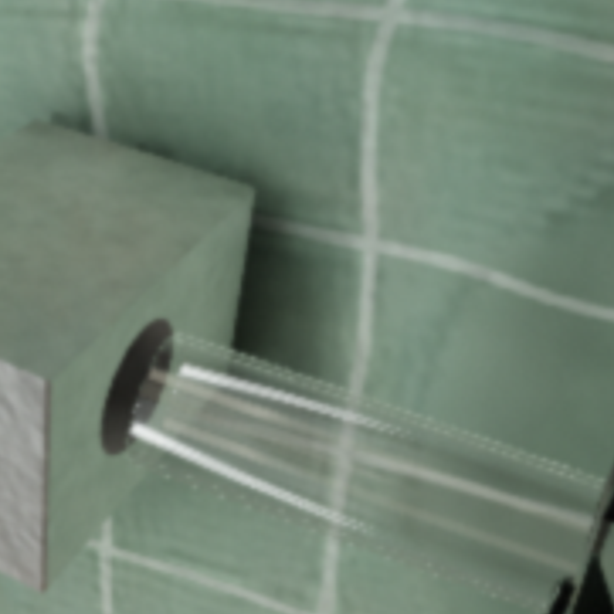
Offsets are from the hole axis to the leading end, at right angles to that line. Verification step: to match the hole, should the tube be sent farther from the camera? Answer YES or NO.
NO
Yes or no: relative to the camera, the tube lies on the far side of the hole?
Yes
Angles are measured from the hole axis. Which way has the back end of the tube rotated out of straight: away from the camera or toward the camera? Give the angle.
Away from the camera, 5°
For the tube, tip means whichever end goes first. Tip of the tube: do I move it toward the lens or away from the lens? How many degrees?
Away from the lens, 5°
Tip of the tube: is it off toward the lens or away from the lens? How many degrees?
Toward the lens, 5°
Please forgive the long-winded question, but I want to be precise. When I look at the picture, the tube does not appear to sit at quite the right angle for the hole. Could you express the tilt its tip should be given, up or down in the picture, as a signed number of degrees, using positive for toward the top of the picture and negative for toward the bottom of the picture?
+2°
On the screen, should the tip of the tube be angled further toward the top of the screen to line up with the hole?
Yes
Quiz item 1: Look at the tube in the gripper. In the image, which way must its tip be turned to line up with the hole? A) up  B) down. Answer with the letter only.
A
